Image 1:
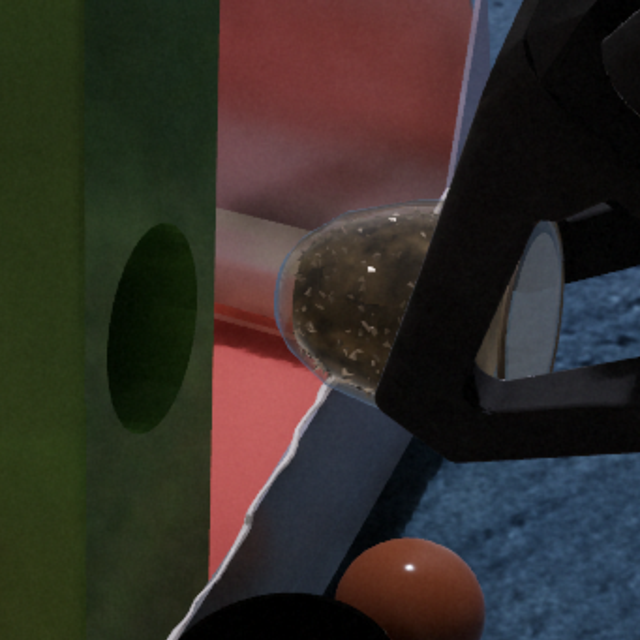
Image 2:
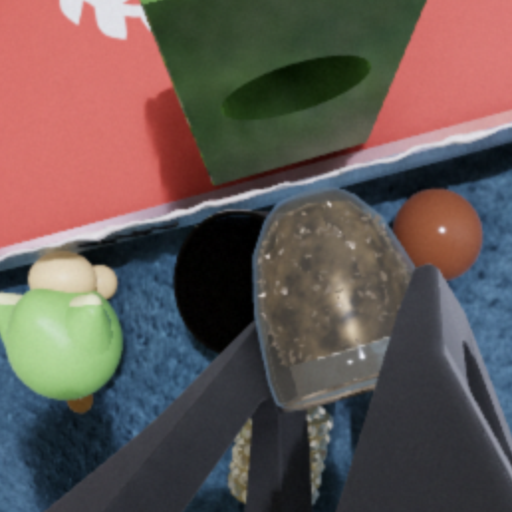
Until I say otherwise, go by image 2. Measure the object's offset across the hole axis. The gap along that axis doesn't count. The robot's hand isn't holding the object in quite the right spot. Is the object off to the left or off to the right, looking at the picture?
It's off to the left.

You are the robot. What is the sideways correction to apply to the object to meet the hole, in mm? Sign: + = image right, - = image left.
+4.2 mm

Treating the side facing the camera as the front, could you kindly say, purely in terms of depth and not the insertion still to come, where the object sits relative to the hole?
In front of it
